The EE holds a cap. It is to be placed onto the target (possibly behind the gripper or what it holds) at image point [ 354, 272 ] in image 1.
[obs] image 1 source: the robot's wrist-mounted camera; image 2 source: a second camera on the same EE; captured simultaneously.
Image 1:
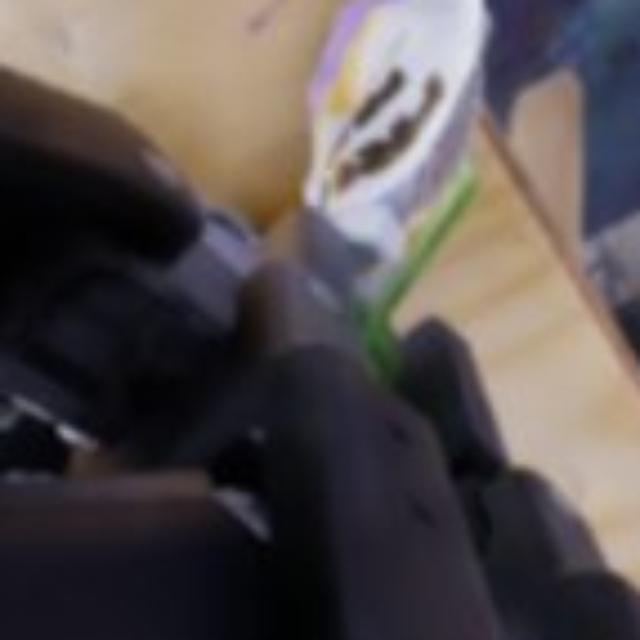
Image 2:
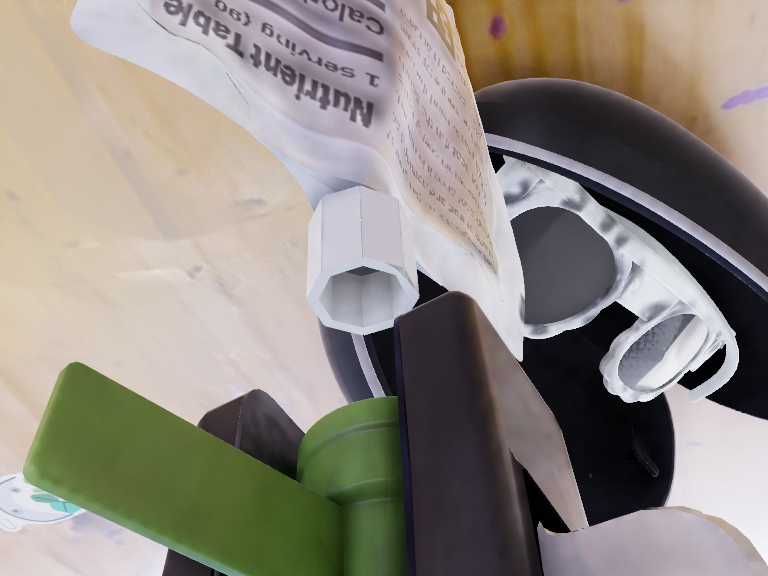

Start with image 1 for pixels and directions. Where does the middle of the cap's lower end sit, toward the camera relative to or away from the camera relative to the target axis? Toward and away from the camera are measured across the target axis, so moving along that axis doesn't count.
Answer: away
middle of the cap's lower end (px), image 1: (327, 352)
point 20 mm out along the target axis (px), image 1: (332, 336)
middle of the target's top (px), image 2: (363, 298)
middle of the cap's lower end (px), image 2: (393, 454)
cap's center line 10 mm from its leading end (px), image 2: (394, 548)
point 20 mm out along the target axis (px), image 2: (370, 450)
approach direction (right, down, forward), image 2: [-0.05, -0.71, 0.70]
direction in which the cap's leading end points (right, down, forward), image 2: [0.00, -0.67, 0.74]
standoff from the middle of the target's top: 19.6 mm
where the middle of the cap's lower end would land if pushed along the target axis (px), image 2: (382, 305)
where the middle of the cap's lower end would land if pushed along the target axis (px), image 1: (349, 288)
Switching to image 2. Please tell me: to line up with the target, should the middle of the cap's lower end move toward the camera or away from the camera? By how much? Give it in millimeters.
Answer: 1.4 mm toward
